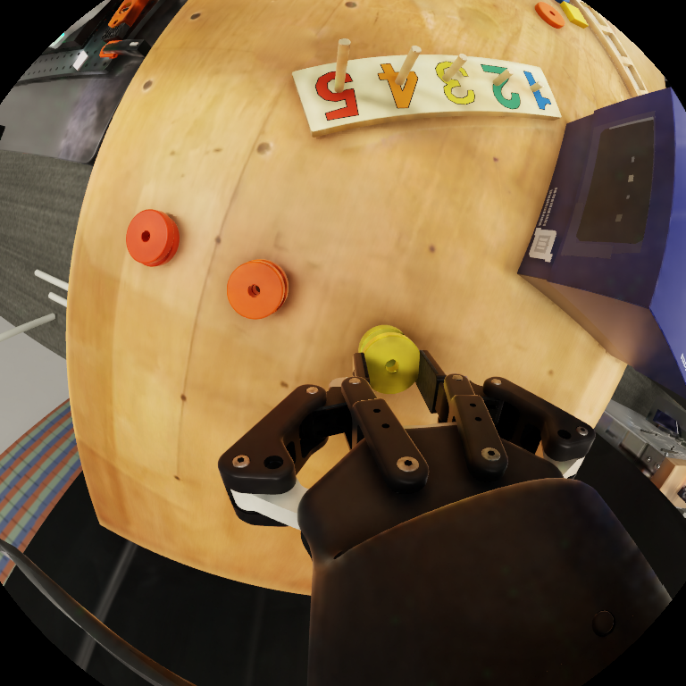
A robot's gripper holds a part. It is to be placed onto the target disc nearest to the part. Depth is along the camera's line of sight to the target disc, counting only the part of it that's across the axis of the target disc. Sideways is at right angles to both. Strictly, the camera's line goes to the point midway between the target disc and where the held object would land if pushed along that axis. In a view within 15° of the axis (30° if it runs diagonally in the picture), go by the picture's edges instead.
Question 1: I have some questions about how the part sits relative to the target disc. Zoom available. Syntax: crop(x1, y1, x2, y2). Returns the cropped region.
crop(320, 290, 450, 420)
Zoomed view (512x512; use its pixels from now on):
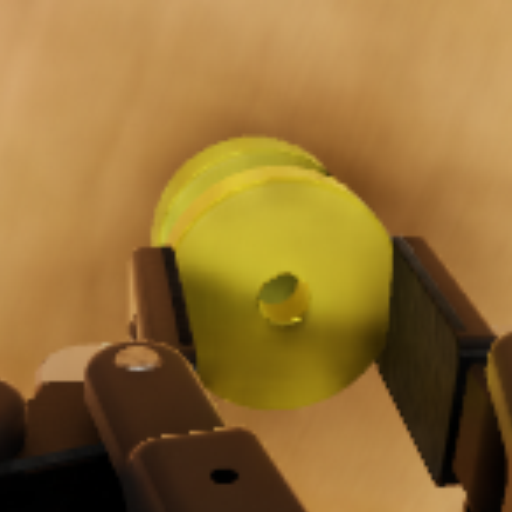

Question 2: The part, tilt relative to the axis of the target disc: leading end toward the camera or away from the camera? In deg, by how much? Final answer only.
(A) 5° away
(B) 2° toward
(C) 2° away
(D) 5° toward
A

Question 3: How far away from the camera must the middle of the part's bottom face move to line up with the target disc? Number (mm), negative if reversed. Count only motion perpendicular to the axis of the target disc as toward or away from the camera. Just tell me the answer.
3.6

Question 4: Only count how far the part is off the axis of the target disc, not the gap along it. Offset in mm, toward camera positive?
3.6 mm

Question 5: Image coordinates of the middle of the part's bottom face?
[273, 280]

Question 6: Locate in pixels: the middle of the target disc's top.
[259, 248]

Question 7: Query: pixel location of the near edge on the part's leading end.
[216, 181]

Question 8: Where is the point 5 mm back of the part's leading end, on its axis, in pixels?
[279, 290]

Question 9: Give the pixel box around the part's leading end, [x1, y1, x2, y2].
[157, 164, 386, 389]

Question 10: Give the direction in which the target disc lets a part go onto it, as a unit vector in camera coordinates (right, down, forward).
[-0.06, -0.31, 0.95]

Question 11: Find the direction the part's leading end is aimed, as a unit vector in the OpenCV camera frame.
[-0.01, -0.24, 0.97]

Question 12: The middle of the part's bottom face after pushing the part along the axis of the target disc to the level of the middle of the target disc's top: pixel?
[246, 233]

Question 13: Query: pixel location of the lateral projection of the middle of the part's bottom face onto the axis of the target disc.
[287, 296]

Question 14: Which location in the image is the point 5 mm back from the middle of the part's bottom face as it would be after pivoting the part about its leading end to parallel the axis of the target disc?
[280, 292]
